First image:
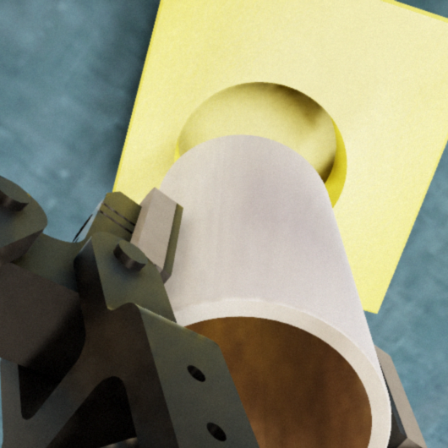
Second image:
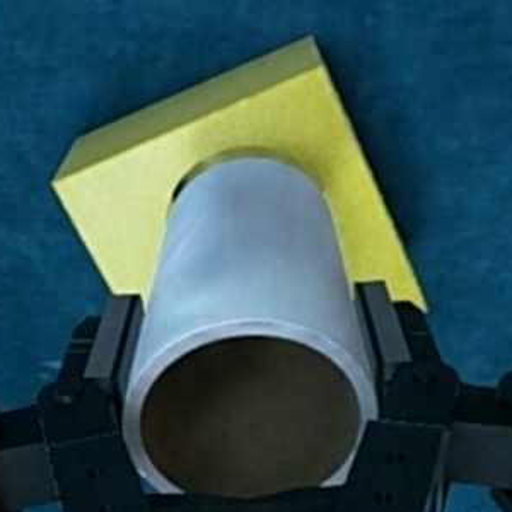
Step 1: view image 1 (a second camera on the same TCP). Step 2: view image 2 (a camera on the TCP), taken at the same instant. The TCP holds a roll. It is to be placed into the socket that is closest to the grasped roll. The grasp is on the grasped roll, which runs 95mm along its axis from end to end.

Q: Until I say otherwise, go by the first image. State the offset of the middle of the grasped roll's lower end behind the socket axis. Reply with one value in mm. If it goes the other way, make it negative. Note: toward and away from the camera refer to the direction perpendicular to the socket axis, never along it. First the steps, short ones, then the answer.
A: The first image: leading end at (243,217), socket at (261,166)
The second image: leading end at (249,235), socket at (247,220)
Let g be the gap along the axis, d the offset away from the first image's camera, and s the offset to the right in the first image
s ≈ -6.8 mm
In the first image it looks 12.6 mm out along the axis: 0.26 g + 0.96 d + 0.05 s = 12.6
In the second image it looks 4.1 mm out along the axis: 0.4 g - 0.6 d + 0.69 s = 4.1
Solving: g = 30.0 mm, d = 5.4 mm
Answer: 5.4
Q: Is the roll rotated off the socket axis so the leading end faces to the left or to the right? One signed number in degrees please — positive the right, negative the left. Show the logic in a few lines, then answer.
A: Leading end at (243,217)
50 mm back along its center line: (244,299)
If it were straight, that would be at (250,292)
The difference has a component of 7.4 px to the left
At about 4.72 px/mm, that's 7.4 / 4.72 = 1.6 mm
Its rear end leans asin(1.6 / 50) = 2° that way, so its leading end points to the right
Answer: 2
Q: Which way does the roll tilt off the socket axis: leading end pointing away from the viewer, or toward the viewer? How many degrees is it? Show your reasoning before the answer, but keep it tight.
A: Leading end at (243,217)
50 mm back along its center line: (244,299)
If it were straight, that would be at (250,292)
The difference has a component of 6.5 px away from the viewer
At about 4.31 px/mm, that's 6.5 / 4.31 = 1.5 mm
Its rear end leans asin(1.5 / 50) = 2° that way, so its leading end points toward the viewer
Answer: 2 degrees toward
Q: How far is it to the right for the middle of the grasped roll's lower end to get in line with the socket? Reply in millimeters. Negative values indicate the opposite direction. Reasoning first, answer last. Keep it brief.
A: Leading end at (243,217), socket at (261,166)
Gap along the axis ≈ 29.9 mm
Pushed straight in, it lands at (241,185)
Its miss has a component of 22.4 px to the left
Scale that way ≈ 3.3 px/mm
Offset = 22.4 / 3.3 = 6.8 mm
Answer: 6.8
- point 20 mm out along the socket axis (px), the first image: (264,184)
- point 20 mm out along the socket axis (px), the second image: (247,247)
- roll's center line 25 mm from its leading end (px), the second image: (249,271)
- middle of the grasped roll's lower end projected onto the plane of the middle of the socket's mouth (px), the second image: (249,195)
